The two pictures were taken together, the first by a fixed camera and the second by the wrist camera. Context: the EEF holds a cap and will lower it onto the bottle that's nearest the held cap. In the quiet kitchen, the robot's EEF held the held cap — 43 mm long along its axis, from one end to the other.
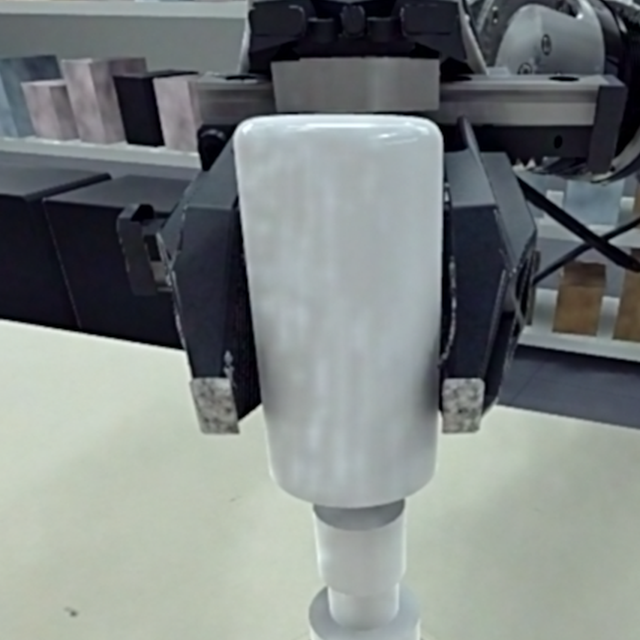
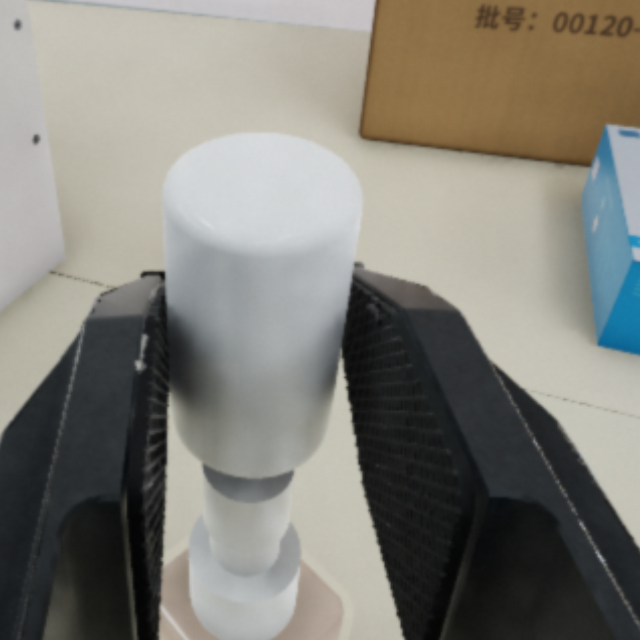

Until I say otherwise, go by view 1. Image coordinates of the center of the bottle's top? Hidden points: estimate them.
(359, 498)
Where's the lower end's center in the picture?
(354, 465)
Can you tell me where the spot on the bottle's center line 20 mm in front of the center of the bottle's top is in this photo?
(353, 378)
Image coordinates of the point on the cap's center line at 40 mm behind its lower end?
(339, 146)
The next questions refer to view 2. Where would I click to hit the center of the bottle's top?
(248, 458)
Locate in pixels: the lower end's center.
(249, 408)
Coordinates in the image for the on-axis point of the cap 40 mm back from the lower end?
(261, 195)
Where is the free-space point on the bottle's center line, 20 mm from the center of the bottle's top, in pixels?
(252, 365)
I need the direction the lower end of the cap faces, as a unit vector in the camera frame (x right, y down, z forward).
[0.02, 0.78, 0.62]
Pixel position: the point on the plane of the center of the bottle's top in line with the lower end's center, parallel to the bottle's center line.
(248, 442)
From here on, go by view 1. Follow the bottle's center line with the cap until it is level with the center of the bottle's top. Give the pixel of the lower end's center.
(356, 510)
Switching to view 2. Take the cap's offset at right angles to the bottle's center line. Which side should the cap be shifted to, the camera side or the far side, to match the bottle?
The camera side, 3 mm.
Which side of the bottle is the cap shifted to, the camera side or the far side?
The far side, 3 mm.
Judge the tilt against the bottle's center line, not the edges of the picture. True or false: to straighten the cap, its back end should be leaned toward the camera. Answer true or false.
false
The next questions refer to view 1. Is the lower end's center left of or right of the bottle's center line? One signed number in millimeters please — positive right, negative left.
0
